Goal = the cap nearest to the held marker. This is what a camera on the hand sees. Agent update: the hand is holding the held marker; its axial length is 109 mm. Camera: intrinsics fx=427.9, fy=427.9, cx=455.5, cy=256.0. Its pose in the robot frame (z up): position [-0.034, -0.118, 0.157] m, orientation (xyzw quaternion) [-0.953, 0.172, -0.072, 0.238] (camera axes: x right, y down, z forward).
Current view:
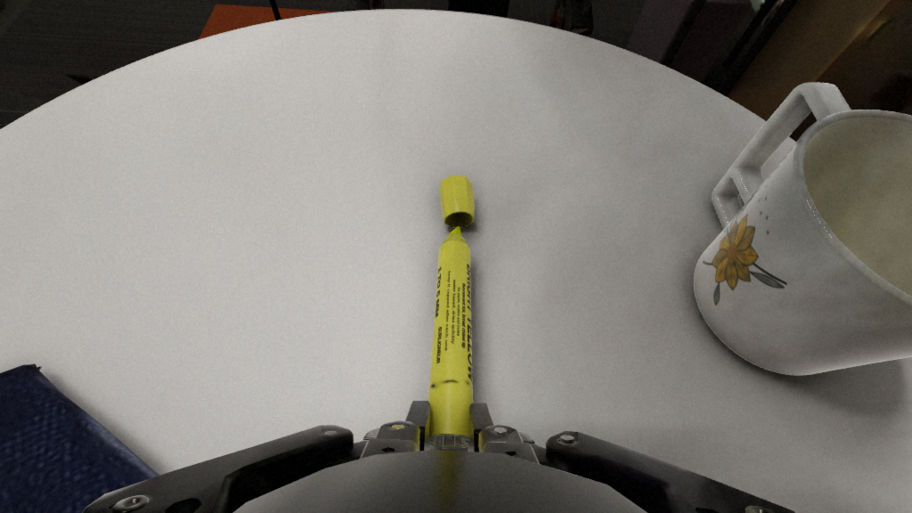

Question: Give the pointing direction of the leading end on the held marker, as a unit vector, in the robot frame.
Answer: [0.38, 0.90, -0.19]

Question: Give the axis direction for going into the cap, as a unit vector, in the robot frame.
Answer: [0.28, 0.96, 0.00]

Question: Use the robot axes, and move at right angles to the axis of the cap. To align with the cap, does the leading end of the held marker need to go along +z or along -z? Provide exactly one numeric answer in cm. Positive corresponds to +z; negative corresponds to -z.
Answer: 0.03

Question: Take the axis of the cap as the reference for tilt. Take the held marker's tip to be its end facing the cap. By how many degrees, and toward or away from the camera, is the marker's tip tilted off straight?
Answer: 11 degrees, away from the camera.

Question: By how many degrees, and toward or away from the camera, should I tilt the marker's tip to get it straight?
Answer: 11 degrees, toward the camera.

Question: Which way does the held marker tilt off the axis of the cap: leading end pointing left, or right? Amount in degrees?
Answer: Right, 5°

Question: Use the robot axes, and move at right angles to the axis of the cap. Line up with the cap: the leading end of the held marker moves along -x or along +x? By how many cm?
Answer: +x, 0.19 cm
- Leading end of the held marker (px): [456, 227]
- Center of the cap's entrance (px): [459, 220]
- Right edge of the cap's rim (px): [472, 218]
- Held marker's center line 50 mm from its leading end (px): [453, 307]
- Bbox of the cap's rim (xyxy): [445, 212, 472, 227]
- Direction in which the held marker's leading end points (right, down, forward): [0.02, -0.77, 0.64]
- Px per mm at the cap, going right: 1.9
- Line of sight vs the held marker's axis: 47°
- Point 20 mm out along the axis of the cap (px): [462, 252]
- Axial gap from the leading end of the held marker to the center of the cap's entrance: 0.45 cm
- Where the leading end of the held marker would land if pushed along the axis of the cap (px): [455, 220]
